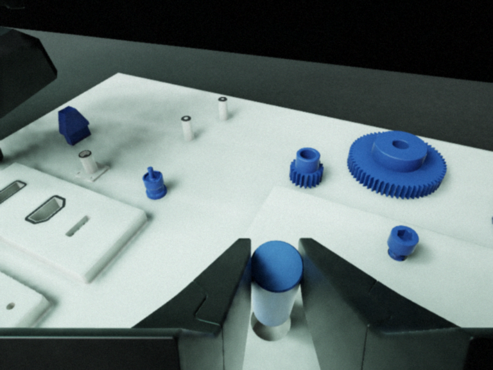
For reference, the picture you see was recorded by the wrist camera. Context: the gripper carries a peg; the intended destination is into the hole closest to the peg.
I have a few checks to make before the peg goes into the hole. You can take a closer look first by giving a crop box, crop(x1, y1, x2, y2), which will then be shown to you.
crop(170, 140, 400, 370)
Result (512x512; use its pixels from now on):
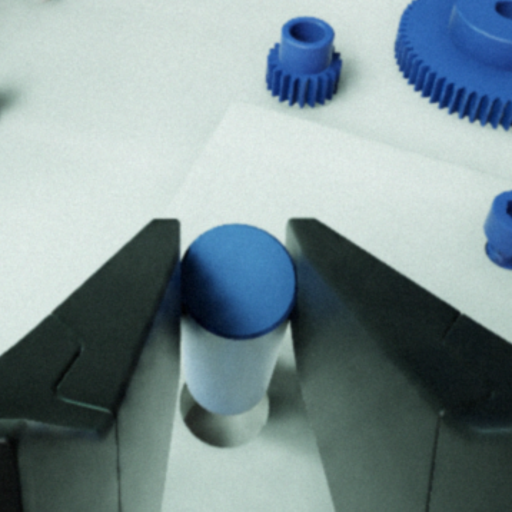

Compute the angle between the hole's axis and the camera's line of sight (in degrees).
25.6 degrees

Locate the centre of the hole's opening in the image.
[224, 402]

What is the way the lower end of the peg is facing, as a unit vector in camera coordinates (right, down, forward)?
[0.03, 0.55, 0.83]

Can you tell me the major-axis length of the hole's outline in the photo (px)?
89 px

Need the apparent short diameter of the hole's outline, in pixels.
84 px

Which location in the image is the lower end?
[227, 371]

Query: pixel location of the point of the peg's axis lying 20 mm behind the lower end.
[230, 340]

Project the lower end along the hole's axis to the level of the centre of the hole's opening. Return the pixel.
[226, 394]

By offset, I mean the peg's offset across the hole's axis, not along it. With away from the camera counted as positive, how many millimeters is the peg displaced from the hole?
1.6 mm

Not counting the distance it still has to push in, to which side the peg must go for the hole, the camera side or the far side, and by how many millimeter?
To the camera side, 1.6 mm.

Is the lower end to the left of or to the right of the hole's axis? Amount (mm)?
Right, 0.3 mm

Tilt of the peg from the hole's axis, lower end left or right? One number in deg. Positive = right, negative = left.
-1.0

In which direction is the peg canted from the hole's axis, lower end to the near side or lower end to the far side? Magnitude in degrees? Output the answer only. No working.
Far side, 14.2 degrees

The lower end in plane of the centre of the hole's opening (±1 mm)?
No

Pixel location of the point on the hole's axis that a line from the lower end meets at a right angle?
[225, 379]

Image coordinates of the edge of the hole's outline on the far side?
[225, 361]
